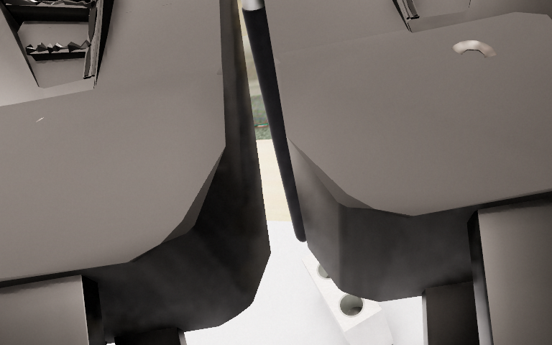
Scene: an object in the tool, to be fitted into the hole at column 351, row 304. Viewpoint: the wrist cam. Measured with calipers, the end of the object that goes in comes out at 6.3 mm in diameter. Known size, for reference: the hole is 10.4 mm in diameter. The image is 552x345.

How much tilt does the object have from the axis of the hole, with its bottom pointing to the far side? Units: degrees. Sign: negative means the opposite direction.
3

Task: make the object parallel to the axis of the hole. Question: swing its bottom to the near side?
yes

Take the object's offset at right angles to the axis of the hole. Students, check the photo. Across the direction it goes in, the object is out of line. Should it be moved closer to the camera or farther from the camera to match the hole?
Closer

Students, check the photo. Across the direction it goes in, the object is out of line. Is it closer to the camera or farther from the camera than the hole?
Farther

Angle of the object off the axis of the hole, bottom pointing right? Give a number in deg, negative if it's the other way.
-9

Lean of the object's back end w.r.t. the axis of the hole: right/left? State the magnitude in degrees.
9° right

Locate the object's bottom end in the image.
(303, 239)

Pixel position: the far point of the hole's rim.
(346, 295)

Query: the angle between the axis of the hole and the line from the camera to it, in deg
28

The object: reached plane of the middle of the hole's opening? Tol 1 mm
no

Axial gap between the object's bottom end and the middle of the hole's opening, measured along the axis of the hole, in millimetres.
38 mm

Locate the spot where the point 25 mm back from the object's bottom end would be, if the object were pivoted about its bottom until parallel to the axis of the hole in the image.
(284, 201)

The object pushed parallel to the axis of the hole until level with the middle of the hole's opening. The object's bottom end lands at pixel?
(325, 284)

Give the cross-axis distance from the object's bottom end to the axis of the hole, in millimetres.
16
